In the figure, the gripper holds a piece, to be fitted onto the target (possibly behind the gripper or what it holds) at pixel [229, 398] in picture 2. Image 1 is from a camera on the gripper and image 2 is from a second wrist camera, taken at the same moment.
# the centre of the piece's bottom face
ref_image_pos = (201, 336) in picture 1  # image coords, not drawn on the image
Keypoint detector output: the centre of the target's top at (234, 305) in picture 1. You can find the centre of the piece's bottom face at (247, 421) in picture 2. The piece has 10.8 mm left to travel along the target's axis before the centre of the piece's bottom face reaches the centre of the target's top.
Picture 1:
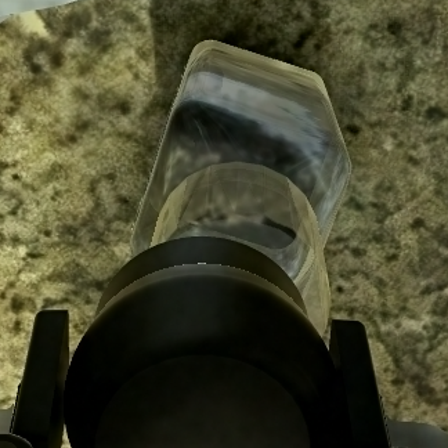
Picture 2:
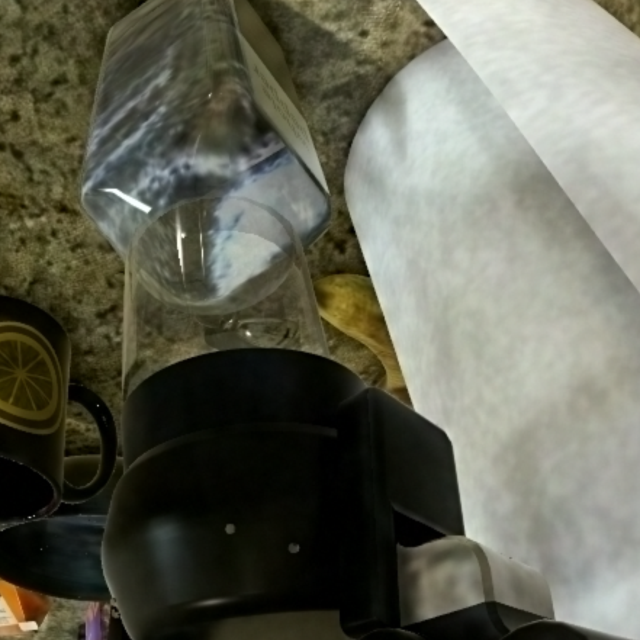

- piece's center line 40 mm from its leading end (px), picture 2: (268, 628)
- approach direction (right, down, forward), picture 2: [-0.17, -0.64, 0.75]

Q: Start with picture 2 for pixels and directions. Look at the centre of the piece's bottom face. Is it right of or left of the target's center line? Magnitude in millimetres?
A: right, 3 mm

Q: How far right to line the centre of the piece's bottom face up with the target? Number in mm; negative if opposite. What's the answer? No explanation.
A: -3
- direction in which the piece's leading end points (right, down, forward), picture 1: [0.00, -0.27, 0.96]

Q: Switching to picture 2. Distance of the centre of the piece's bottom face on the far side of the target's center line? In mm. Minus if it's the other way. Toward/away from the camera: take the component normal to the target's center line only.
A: -7

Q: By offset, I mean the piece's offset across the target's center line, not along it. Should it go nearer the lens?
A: No
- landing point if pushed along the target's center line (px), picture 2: (241, 377)

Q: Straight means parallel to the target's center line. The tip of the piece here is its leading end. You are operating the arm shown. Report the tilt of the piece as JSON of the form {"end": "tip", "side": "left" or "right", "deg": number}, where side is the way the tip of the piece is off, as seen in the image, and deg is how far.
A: {"end": "tip", "side": "right", "deg": 2}

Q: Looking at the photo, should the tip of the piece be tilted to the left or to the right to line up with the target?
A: To the left.
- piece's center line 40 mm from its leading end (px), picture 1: (202, 443)
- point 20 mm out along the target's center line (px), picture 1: (232, 347)
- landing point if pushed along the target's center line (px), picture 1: (203, 314)

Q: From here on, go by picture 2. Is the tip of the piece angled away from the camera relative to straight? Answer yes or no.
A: no

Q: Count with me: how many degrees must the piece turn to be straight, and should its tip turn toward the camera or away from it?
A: 2 degrees, away from the camera.

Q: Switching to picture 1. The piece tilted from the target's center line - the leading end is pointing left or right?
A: left

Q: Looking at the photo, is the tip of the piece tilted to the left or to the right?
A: To the left.
